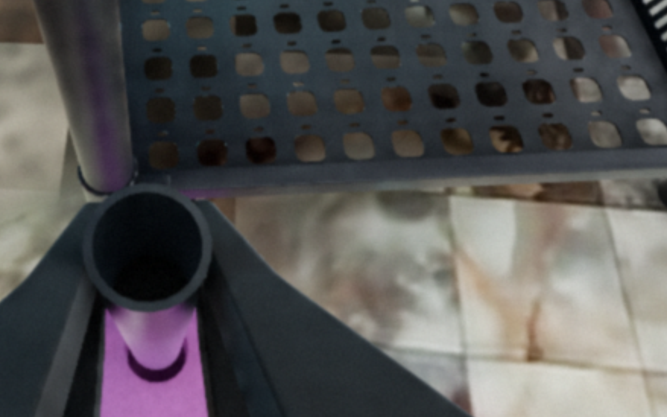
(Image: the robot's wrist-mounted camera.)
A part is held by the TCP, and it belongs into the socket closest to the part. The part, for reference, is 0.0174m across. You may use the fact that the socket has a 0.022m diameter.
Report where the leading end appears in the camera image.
(155, 342)
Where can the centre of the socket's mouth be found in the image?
(156, 348)
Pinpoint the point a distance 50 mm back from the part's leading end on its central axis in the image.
(154, 325)
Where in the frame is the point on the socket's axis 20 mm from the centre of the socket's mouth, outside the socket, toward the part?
(155, 340)
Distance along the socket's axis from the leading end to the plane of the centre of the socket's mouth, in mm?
Hard to tell when looking along the axis: probably 0 to 8 mm. A side view would settle it.
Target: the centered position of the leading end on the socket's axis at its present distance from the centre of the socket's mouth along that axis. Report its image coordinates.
(156, 347)
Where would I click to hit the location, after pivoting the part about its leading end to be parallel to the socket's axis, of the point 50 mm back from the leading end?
(154, 317)
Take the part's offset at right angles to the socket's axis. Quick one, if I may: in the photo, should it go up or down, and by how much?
Down, 2 mm
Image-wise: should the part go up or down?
Down
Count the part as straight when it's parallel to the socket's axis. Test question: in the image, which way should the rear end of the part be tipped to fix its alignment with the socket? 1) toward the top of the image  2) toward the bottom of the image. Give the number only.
1
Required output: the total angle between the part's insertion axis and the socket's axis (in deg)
2.3°
